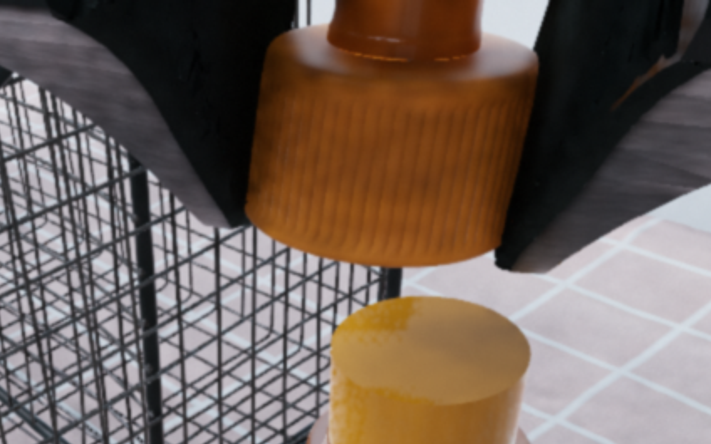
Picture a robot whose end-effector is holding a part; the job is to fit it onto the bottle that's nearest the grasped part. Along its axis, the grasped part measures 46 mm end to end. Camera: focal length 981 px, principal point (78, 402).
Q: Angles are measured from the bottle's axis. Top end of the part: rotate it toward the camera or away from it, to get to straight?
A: Toward

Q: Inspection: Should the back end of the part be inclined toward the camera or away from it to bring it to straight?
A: The back end should be inclined 7° toward the camera.

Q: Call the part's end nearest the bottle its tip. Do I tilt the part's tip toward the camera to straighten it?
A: No.

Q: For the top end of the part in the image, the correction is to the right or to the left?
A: left

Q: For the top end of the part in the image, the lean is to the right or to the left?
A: right

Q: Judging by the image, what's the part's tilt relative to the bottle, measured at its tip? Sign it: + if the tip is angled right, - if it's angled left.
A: -6°

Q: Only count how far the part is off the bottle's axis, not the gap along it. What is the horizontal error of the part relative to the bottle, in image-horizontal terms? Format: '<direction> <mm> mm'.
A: left 7.8 mm
